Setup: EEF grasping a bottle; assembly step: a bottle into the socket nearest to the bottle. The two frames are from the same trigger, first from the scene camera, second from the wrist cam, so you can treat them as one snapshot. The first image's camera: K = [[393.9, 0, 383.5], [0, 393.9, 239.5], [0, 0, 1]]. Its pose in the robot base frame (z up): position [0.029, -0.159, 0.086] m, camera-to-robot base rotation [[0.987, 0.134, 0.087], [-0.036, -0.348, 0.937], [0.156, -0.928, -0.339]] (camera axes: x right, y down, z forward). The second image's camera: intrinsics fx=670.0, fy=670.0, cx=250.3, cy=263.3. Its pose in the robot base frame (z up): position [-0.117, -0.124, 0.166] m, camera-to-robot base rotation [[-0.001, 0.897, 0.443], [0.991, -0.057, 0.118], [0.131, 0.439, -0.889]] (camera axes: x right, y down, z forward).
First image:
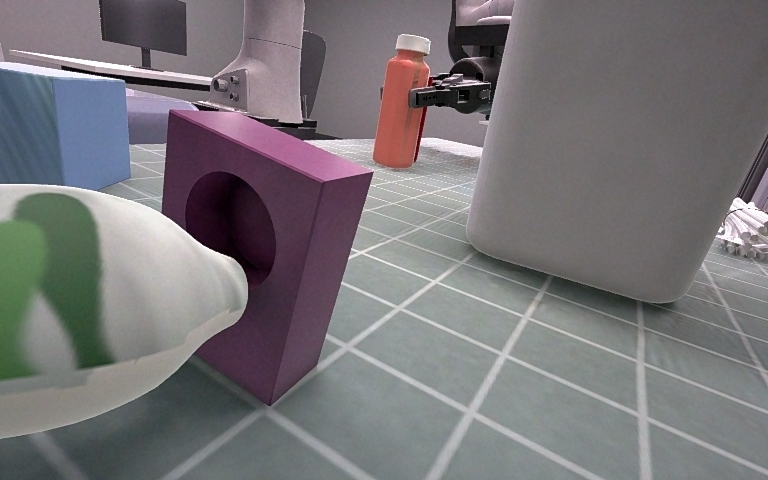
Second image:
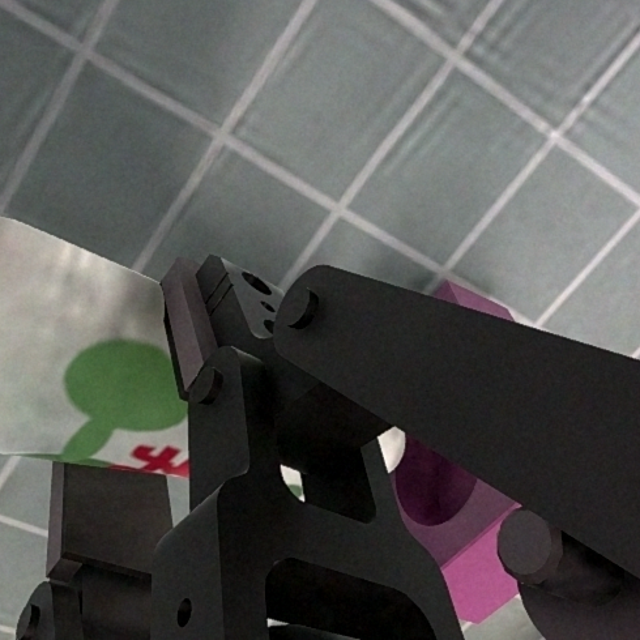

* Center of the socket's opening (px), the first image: (227, 233)
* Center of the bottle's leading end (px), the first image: (225, 291)
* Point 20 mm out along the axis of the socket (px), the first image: (154, 254)
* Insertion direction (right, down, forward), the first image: [0.44, -0.24, 0.87]
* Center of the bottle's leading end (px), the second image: (379, 442)
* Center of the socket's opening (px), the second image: (435, 459)
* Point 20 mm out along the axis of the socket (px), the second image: (368, 435)
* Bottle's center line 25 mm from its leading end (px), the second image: (313, 423)
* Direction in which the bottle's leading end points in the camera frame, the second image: [0.74, 0.33, 0.58]
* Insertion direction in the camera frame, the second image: [0.87, 0.38, 0.31]
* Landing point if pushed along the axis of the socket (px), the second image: (403, 451)
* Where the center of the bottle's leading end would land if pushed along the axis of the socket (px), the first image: (248, 280)
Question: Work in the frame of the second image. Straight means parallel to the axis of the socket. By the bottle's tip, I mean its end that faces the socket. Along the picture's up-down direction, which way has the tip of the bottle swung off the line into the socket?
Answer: Upward
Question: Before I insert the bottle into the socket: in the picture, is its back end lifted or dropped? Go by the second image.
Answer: Dropped
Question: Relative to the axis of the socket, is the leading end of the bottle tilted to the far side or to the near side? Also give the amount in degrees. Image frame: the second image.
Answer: Far side, 17 deg
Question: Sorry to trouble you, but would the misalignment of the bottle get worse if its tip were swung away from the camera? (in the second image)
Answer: Yes
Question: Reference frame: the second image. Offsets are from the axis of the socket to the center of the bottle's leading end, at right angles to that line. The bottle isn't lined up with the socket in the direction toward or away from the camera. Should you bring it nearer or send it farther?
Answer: Nearer
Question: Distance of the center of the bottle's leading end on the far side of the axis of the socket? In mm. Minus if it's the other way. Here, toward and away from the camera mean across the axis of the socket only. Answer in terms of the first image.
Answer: -0.6
